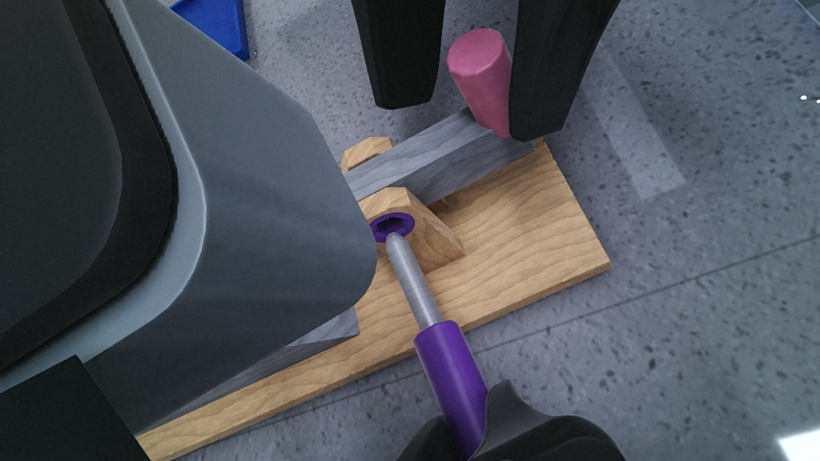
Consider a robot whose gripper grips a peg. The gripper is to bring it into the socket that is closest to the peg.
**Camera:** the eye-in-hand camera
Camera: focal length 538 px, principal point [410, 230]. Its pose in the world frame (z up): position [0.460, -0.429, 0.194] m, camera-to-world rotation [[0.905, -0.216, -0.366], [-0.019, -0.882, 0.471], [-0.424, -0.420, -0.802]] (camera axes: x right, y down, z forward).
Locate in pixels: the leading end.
[391, 234]
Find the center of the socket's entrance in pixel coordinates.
[390, 227]
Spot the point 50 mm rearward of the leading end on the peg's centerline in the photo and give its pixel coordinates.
[453, 373]
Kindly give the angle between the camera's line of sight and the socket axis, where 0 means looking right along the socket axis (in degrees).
56 degrees
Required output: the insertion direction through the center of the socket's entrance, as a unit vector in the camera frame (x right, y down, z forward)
[-0.25, -0.80, 0.55]
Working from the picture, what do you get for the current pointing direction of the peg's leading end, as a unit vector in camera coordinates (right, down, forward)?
[-0.38, -0.81, 0.46]
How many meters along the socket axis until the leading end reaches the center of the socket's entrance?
0.0030 m
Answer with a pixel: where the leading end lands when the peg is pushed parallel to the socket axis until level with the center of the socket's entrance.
[389, 227]
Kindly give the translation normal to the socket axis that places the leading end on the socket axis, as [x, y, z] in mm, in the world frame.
[0.3, 0.1, 0.0]
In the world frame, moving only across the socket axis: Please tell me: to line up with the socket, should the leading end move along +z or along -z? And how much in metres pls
0.0000 m
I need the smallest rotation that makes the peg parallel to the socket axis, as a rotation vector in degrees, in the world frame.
[-7, -2, -5]
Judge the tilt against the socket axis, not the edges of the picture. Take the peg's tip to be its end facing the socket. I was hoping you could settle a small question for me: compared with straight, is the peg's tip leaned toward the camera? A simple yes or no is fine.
Yes
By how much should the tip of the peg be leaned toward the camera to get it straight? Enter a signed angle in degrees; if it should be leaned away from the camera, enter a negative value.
-5°
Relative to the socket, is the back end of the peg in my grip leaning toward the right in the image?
Yes
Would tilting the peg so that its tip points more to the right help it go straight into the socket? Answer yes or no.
yes
